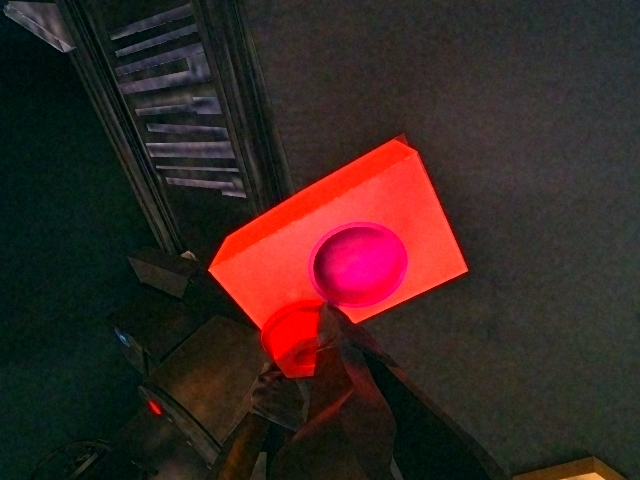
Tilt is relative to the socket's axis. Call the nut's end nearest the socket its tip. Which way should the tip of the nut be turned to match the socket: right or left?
Right
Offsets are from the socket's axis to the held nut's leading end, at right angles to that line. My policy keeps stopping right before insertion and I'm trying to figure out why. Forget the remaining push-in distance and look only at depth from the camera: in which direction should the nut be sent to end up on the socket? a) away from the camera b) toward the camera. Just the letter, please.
b
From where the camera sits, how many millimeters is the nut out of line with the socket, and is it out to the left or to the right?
25.8 mm, to the left
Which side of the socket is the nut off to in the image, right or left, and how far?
Left, 25.8 mm
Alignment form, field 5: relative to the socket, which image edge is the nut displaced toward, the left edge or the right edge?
Left edge
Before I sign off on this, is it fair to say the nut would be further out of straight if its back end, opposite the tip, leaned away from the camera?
Yes
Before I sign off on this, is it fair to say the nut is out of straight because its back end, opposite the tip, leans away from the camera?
Yes
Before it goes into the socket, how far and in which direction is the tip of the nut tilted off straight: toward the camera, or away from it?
11° toward the camera
